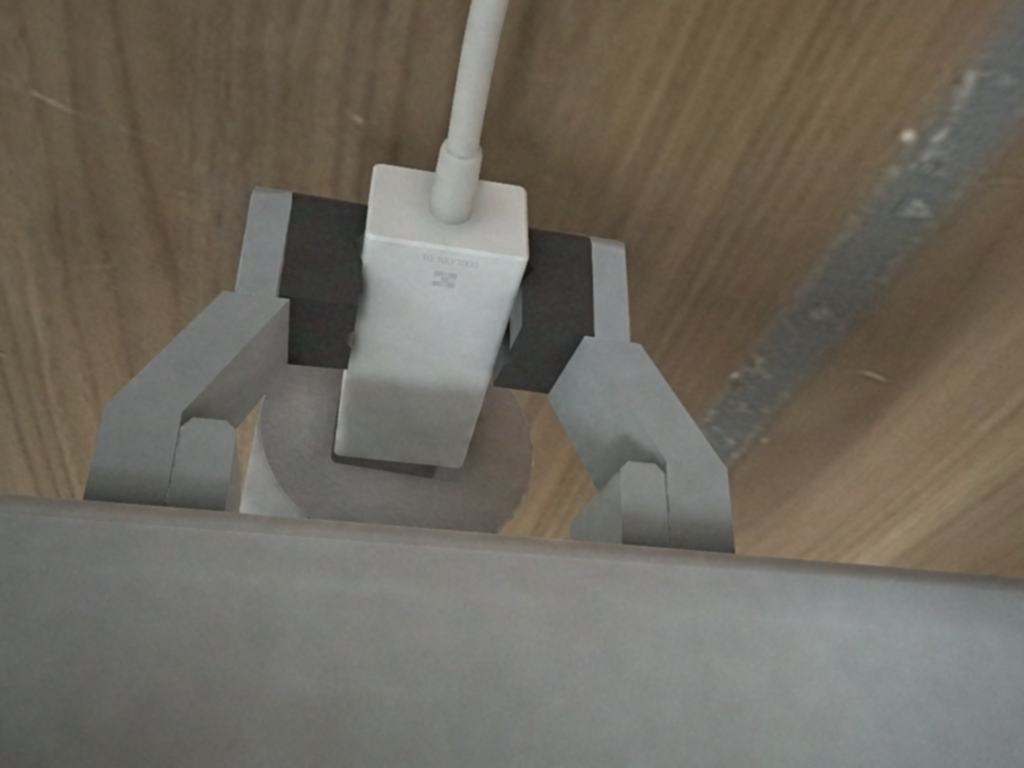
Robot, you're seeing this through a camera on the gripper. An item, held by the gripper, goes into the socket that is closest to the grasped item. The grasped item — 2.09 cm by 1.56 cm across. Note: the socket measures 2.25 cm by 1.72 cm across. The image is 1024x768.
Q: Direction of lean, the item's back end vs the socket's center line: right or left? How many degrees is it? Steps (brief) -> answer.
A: Leading end at (401, 424)
50 mm back along its center line: (448, 201)
If it were straight, that would be at (488, 204)
The difference has a component of 38.2 px left
At about 7.96 px/mm, that's 38.2 / 7.96 = 4.8 mm
Its back end leans asin(4.8 / 50) = 6° that way, so its leading end points right
=> Left, 6 degrees
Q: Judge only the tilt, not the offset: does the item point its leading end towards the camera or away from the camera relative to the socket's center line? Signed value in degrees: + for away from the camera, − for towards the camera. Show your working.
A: If it were straight, the item would be seen about 37° from end-on
It's seen about 35° from end-on
Its back end leans 37 - 35 = 2° towards the camera, so its leading end points away from the camera
=> +2
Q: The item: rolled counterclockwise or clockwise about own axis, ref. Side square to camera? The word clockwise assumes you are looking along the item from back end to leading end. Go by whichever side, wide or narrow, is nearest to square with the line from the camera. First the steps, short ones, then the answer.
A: Across its leading end, its midline runs from (337, 417) to (462, 430)
Square to the camera, that would run from (339, 411) to (462, 436)
So it's rolled about 7° counterclockwise
=> Counterclockwise
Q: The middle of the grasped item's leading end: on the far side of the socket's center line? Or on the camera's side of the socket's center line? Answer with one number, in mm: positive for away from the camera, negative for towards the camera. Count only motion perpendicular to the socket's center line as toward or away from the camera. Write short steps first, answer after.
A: Leading end at (401, 424), socket at (402, 430)
Gap along the axis ≈ 2.4 mm
Pushed straight in, it lands at (398, 432)
Its miss has a component of 3.0 px towards the camera
Scale that way ≈ 4.77 px/mm
Offset = 3.0 / 4.77 = 0.6 mm
=> -0.6
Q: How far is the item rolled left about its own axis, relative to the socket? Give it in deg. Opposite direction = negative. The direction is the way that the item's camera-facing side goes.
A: -1
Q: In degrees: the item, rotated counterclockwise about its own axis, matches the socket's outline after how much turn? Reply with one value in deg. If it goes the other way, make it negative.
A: -1
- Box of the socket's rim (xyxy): [330, 378, 467, 484]
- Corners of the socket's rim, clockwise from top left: (341, 378), (467, 402), (464, 484), (330, 461)
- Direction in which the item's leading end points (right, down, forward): [-0.21, 0.59, 0.78]
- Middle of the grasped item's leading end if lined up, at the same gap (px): (405, 422)
